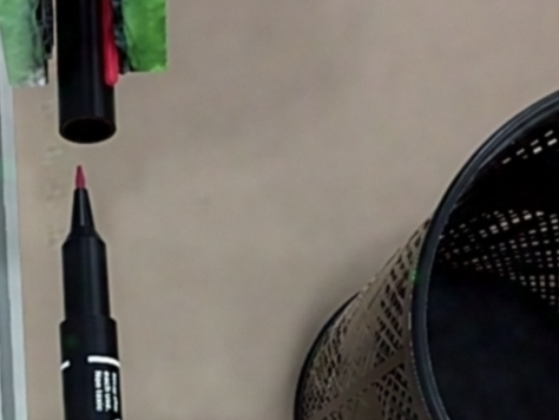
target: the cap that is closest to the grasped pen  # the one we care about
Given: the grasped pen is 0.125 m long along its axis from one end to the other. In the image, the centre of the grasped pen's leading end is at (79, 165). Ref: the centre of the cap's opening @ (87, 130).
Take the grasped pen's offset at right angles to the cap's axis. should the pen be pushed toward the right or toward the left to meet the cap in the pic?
toward the right
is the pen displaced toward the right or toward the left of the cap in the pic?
toward the left
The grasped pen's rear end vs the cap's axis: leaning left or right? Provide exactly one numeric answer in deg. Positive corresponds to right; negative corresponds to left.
1
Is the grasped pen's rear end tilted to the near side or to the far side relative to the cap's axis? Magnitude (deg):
Near side, 5°
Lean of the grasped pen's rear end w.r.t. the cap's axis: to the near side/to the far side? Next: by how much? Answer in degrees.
Near side, 5°
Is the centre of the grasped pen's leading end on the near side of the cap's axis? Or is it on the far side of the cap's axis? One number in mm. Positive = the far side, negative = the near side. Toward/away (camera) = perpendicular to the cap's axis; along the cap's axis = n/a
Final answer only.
1.9
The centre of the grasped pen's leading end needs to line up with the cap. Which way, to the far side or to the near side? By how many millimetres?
Near side, 1.9 mm
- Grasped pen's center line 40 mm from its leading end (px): (90, 372)
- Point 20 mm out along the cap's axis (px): (91, 237)
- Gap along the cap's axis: 5.6 mm
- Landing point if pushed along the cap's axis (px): (78, 135)
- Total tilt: 5°
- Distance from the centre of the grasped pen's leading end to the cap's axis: 2.6 mm
